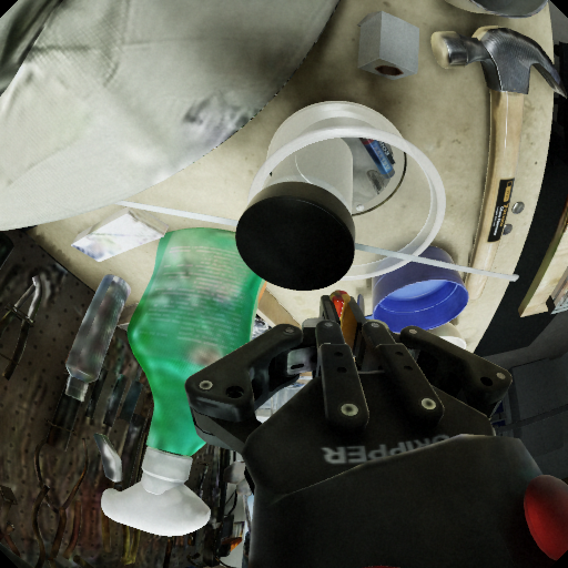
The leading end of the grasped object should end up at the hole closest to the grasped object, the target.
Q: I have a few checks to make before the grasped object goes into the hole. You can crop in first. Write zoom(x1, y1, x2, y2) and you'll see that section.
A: zoom(180, 10, 530, 360)
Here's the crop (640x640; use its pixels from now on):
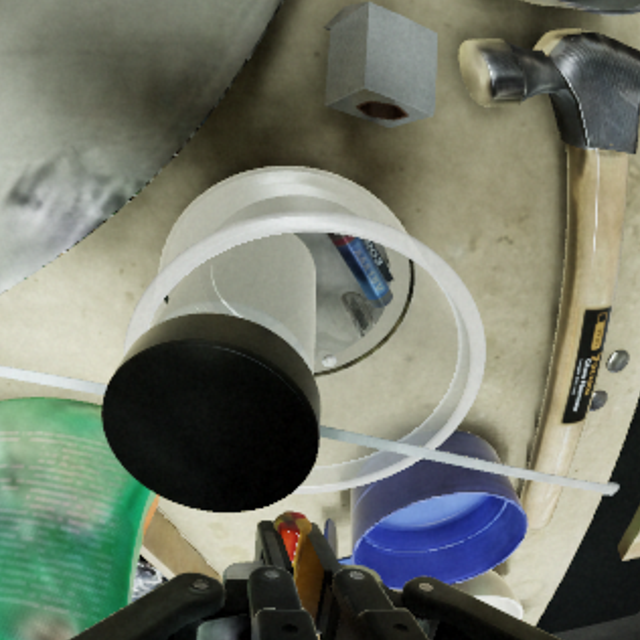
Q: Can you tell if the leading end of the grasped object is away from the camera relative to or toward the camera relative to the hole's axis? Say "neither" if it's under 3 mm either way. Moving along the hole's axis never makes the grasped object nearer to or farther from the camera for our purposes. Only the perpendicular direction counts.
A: toward
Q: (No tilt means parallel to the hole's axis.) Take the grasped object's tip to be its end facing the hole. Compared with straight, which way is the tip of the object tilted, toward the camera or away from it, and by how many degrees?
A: Toward the camera, 8°
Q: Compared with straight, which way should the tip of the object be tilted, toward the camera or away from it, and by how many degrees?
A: Away from the camera, 8°
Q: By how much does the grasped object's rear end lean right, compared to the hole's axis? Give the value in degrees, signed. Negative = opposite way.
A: 0
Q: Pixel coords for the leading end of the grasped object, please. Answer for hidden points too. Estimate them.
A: (294, 519)
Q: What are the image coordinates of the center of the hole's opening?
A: (382, 111)
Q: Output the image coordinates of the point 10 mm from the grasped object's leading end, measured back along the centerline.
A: (289, 543)
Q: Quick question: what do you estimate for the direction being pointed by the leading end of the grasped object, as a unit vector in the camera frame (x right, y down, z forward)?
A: [0.04, -0.82, -0.57]
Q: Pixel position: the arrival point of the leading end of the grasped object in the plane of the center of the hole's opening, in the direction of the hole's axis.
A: (358, 101)
